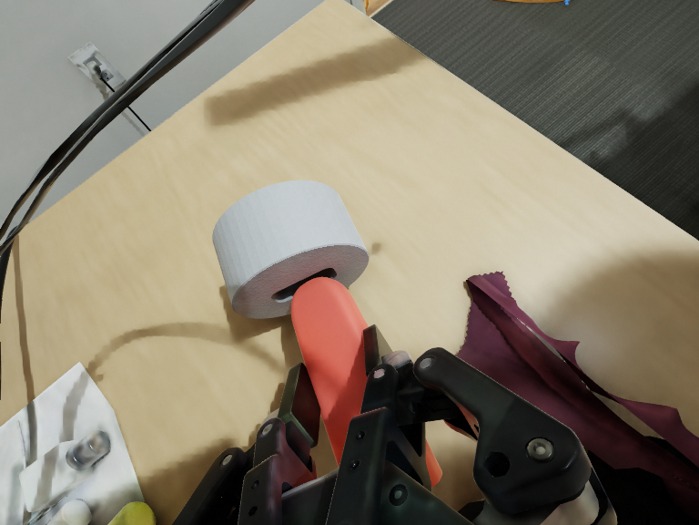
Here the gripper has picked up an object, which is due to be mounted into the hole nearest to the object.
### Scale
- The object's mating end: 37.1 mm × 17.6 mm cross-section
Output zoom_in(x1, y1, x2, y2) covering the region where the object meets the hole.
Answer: zoom_in(180, 230, 430, 480)
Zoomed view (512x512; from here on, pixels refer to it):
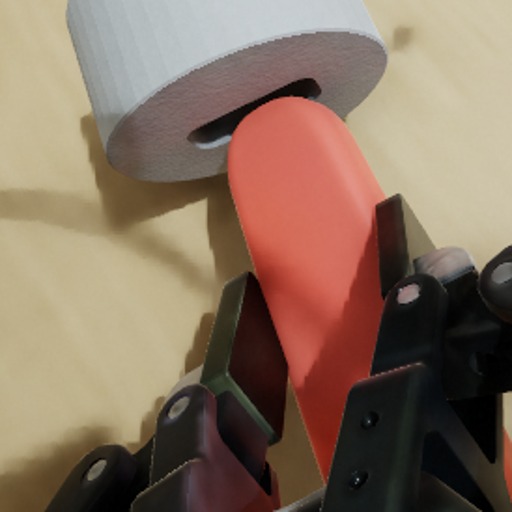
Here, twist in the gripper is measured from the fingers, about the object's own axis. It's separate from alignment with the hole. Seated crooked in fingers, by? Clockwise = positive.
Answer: -7°
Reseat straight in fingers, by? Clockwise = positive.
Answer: +7°
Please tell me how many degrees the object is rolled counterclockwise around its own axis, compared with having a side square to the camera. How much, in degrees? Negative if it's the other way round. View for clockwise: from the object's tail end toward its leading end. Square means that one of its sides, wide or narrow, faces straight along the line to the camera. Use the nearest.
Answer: 25
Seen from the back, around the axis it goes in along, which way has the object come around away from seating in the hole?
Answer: Counterclockwise
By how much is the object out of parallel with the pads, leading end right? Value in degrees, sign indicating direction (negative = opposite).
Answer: 0
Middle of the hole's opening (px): [255, 114]
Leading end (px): [270, 110]
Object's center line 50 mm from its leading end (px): [341, 281]
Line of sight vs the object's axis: 69°
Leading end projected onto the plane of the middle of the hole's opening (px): [269, 109]
